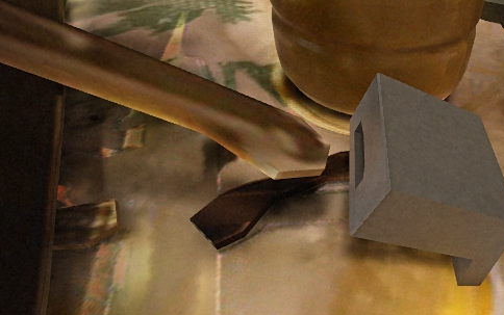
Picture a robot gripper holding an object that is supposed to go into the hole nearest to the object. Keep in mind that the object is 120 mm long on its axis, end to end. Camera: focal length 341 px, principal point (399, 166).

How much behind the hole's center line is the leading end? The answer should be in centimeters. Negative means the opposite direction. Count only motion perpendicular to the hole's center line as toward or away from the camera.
-0.3
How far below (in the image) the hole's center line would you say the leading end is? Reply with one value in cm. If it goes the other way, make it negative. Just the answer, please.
0.4
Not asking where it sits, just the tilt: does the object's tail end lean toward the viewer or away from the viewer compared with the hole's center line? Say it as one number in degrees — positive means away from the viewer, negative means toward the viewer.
-5
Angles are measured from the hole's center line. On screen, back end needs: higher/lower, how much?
Lower, 3°
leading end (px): (328, 159)
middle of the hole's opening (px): (359, 151)
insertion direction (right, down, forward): [0.86, 0.27, 0.43]
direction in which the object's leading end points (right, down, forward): [0.81, 0.31, 0.50]
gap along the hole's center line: 0.7 cm
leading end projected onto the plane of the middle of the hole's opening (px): (358, 167)
